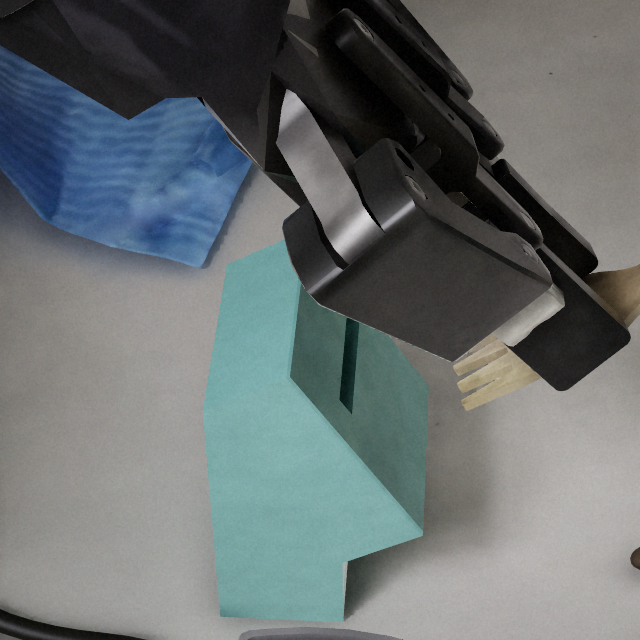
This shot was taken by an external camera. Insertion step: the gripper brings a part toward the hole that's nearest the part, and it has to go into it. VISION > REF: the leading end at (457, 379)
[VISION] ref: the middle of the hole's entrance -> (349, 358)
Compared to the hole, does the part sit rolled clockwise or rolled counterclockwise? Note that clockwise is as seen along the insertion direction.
Clockwise

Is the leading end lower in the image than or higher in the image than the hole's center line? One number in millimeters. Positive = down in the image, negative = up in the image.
13.8

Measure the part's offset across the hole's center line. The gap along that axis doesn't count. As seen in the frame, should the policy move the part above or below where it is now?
Above

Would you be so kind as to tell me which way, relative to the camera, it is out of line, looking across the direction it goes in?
Away from the camera

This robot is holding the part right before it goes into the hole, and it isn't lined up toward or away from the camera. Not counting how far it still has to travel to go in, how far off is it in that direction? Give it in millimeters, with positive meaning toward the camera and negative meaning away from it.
-17.7 mm

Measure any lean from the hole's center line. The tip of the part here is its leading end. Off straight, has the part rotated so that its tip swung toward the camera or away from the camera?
Toward the camera

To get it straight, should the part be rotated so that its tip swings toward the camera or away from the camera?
Away from the camera

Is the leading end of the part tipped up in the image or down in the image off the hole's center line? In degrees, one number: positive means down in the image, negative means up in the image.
6

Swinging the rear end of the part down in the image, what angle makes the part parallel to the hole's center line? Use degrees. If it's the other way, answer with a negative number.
6
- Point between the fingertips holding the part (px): (577, 319)
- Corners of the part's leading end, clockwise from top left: (449, 348), (453, 355), (466, 411), (461, 405)
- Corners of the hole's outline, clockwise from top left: (347, 305), (359, 320), (352, 414), (339, 399)
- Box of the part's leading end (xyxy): [449, 348, 466, 411]
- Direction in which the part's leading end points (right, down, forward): [-0.86, 0.46, 0.22]
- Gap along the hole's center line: 16.6 mm
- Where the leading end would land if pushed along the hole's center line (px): (397, 402)
